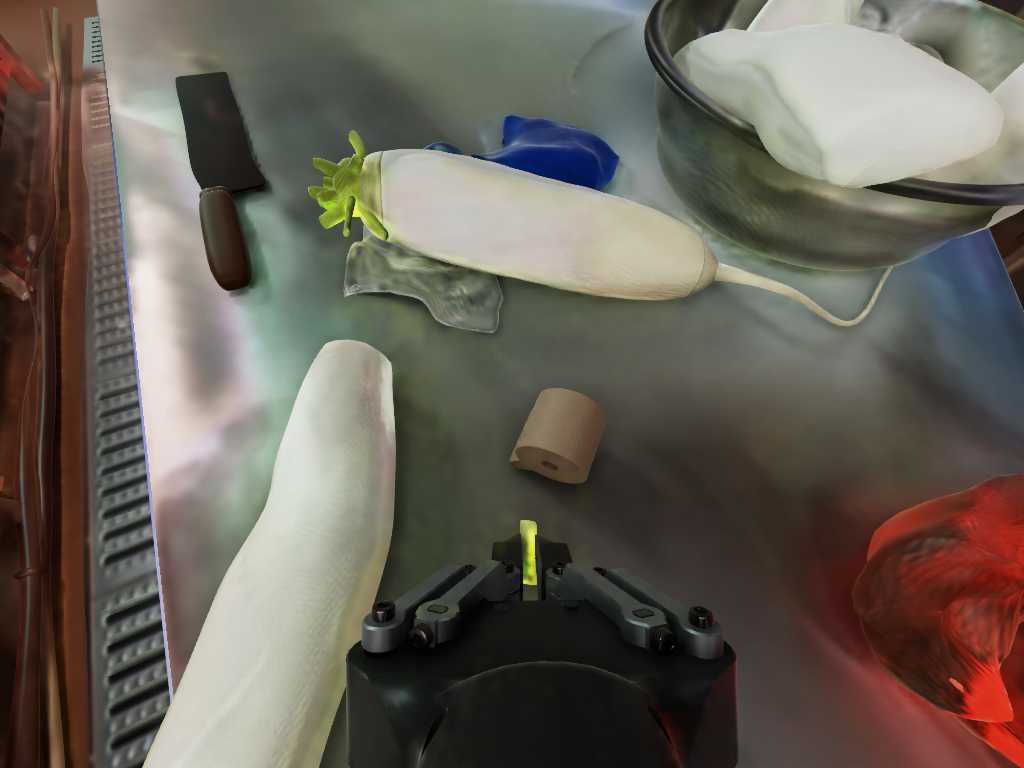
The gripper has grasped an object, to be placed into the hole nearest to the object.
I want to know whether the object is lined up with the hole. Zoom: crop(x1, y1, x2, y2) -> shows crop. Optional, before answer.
crop(430, 440, 590, 600)
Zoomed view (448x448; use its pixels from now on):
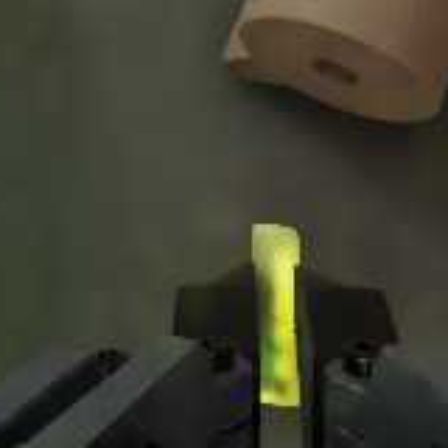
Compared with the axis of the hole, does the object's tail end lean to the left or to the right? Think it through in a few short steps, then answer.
Leading end at (273, 224)
20 mm back along its center line: (275, 342)
If it were straight, that would be at (231, 333)
The difference has a component of 44.5 px to the right
At about 5.87 px/mm, that's 44.5 / 5.87 = 7.6 mm
Its tail end leans asin(7.6 / 20) = 22° that way, so its leading end points to the left
=> Right
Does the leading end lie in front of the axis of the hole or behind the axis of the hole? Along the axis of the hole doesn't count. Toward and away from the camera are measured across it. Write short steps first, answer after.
Leading end at (273, 224), hole at (335, 71)
Gap along the axis ≈ 32.2 mm
Pushed straight in, it lands at (335, 66)
Its miss has a component of 5.2 px toward the viewer
Scale that way ≈ 1.75 px/mm
Offset = 5.2 / 1.75 = 3.0 mm
=> In front
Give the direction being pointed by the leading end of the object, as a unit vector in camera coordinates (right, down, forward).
[0.01, -0.87, 0.49]
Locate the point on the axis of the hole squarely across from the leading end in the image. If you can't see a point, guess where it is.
(274, 228)
